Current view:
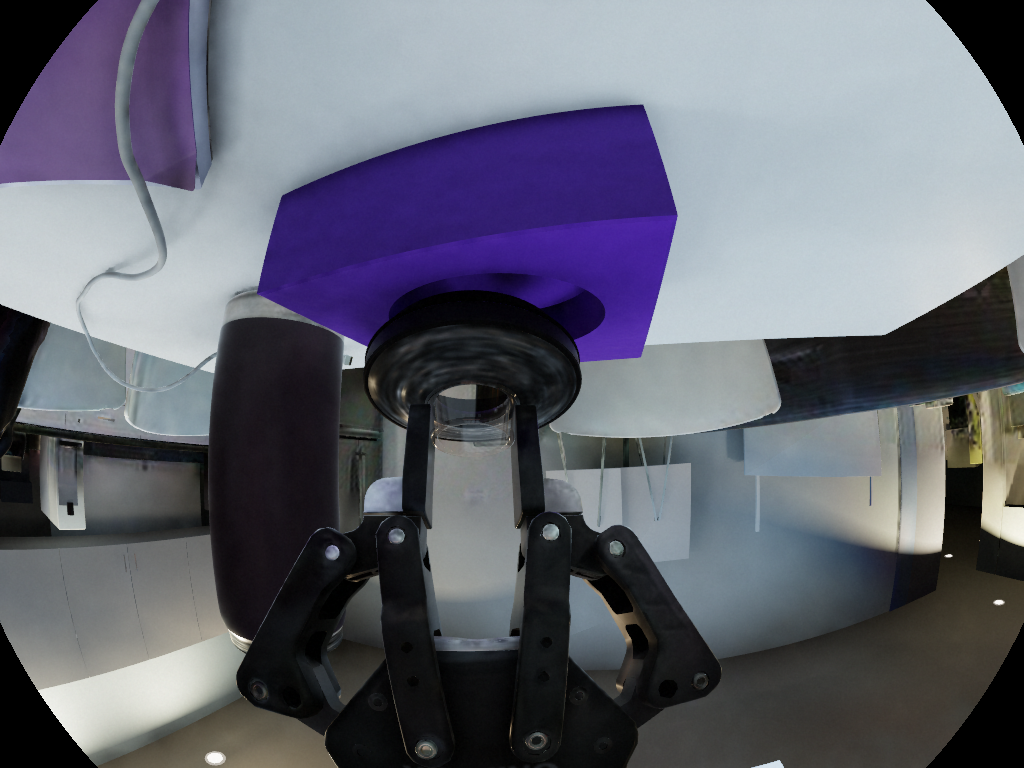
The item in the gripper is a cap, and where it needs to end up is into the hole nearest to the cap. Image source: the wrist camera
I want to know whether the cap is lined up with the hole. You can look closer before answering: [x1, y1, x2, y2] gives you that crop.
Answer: [180, 120, 660, 600]
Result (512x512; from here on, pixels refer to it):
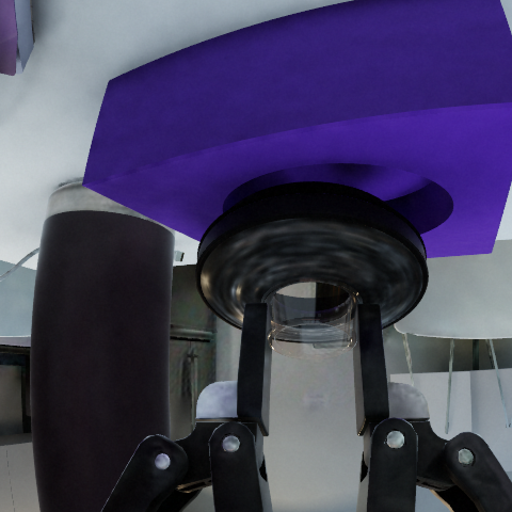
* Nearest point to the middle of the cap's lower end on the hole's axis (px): (338, 255)
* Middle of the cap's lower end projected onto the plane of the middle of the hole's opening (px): (311, 216)
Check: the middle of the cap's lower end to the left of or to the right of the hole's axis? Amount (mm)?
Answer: Left, 9.4 mm
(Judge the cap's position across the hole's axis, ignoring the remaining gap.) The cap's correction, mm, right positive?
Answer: 9.4 mm
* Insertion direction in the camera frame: [-0.02, -0.98, 0.19]
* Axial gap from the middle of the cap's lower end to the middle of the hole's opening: 14.6 mm
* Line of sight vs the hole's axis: 70°
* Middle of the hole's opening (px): (338, 216)
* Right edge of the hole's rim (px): (449, 217)
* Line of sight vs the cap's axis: 53°
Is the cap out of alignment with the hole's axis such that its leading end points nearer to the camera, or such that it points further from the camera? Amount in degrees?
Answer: Further, 23°
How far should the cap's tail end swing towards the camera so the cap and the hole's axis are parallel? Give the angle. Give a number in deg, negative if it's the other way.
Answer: -23
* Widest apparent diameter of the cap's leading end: 199 px
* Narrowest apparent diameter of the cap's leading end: 125 px
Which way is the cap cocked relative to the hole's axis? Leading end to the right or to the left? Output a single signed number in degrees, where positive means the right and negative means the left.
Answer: -1
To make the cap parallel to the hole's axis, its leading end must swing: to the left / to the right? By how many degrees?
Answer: Right, 1°
